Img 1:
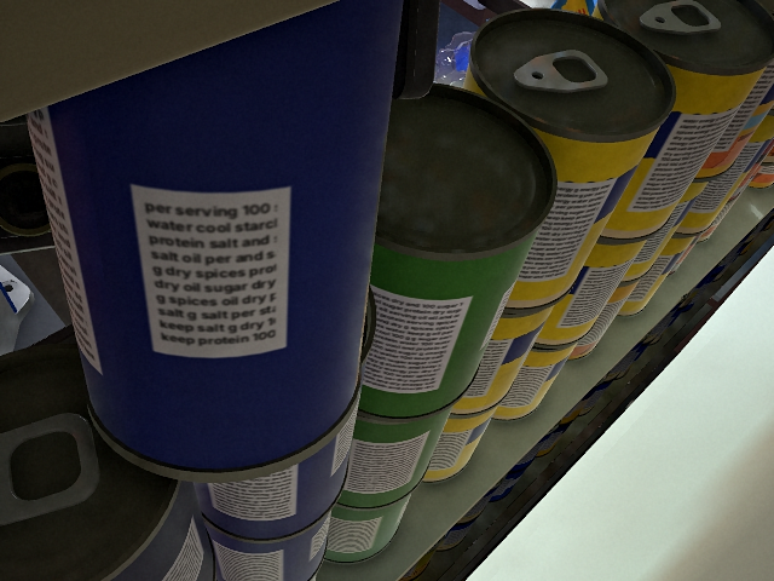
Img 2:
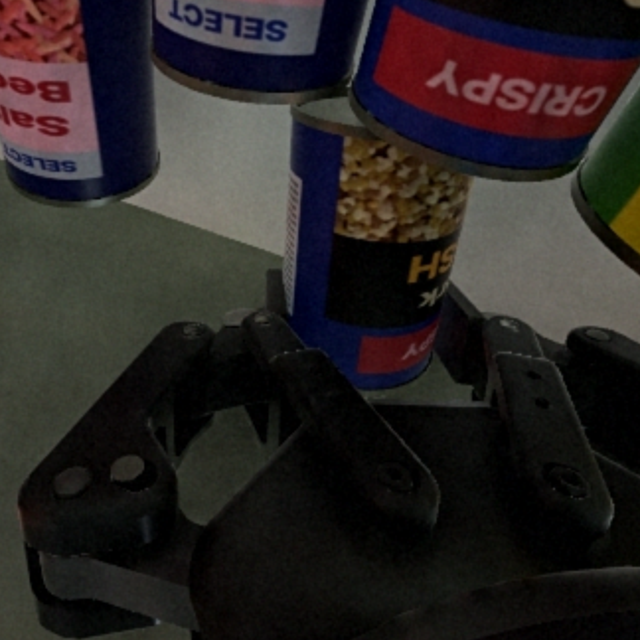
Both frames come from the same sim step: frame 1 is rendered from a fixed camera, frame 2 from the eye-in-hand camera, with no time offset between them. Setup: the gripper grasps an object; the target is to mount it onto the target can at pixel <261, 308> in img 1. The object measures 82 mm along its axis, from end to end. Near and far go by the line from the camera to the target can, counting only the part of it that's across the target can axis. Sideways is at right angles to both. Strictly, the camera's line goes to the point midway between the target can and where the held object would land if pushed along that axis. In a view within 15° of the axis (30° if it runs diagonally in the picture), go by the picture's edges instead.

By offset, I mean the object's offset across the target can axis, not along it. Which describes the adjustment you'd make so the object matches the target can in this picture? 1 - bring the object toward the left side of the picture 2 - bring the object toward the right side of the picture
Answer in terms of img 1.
2
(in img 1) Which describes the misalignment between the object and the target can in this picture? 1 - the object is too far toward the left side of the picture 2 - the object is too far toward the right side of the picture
1
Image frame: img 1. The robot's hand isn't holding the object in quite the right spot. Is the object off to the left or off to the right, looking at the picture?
It's off to the left.
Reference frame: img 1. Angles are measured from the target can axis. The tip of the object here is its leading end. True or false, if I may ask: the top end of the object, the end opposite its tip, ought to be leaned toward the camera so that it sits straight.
True
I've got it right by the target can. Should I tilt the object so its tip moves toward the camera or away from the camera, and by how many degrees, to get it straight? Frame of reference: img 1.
Tip away from the camera, 14°
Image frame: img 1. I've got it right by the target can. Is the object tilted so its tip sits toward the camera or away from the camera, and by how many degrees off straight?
Tip toward the camera, 14°
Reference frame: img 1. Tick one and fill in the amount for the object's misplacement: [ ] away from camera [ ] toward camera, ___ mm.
Toward camera, 19.9 mm
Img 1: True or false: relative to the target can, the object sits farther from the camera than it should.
False
